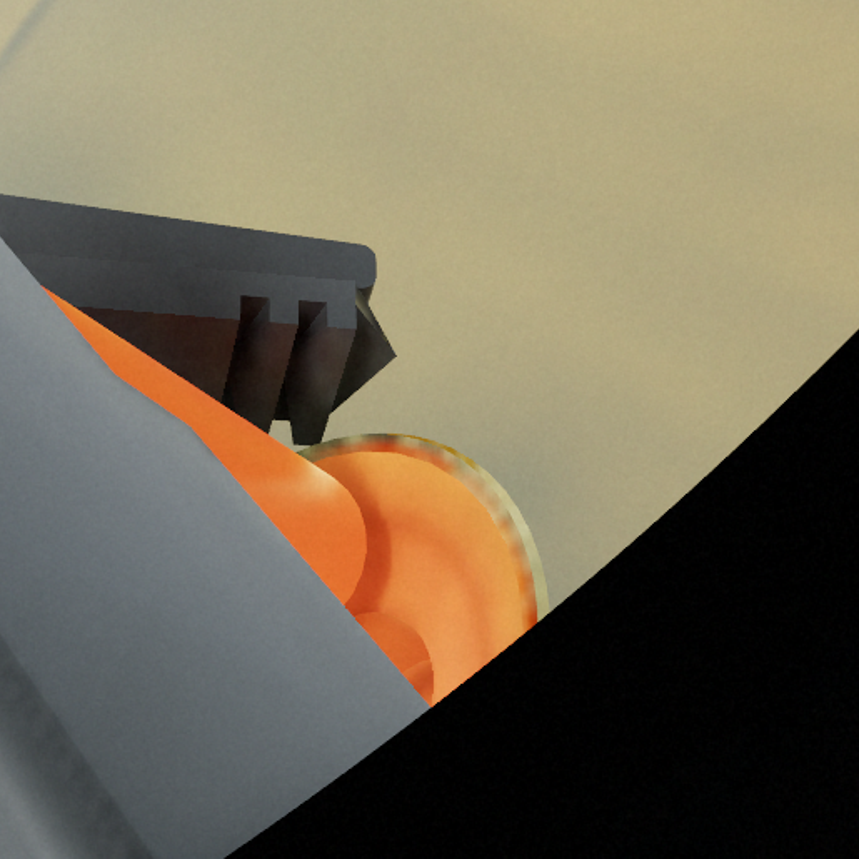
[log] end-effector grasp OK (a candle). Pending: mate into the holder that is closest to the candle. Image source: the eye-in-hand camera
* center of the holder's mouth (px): (311, 676)
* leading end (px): (292, 554)
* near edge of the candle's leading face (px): (361, 592)
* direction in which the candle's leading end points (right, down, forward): [0.43, 0.38, 0.82]
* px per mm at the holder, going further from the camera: 11.4
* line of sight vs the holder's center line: 42 deg
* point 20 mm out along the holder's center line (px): (111, 565)
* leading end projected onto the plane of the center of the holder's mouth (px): (309, 565)
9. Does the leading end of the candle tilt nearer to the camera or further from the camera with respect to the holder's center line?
further
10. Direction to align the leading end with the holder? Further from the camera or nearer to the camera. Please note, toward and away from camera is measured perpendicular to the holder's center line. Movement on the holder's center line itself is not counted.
nearer
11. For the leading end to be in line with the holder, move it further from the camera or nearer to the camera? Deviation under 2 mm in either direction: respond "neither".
nearer
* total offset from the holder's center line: 8 mm
